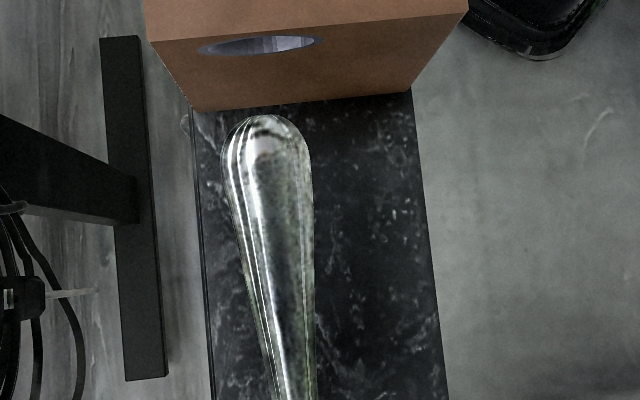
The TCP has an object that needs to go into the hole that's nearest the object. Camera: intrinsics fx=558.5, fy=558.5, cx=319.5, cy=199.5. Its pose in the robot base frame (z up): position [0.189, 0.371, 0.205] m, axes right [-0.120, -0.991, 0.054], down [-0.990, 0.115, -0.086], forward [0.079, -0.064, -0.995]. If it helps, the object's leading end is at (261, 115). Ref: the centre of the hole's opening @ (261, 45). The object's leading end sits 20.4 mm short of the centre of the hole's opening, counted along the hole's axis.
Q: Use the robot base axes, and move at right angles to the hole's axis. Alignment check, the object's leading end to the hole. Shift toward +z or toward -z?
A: -z
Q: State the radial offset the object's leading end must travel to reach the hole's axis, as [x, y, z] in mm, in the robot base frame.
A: [0.0, -1.9, -7.7]
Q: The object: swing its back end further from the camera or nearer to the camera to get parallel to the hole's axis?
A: Nearer
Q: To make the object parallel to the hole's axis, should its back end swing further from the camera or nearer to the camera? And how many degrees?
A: 13 deg nearer
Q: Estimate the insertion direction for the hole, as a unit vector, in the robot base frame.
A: [1.00, 0.00, 0.00]
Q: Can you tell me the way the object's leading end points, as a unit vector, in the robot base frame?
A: [0.97, -0.01, 0.22]
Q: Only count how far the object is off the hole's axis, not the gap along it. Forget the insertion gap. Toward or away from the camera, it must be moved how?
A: Away from the camera
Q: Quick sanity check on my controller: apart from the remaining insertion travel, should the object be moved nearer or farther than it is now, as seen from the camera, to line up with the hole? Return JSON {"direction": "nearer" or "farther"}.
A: {"direction": "farther"}
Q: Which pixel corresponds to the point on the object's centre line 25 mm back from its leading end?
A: (272, 215)
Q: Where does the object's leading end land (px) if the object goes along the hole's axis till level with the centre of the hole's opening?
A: (252, 35)
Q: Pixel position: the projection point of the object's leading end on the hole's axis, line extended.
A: (270, 121)
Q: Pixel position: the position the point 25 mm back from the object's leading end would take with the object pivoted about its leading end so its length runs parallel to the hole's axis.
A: (272, 216)
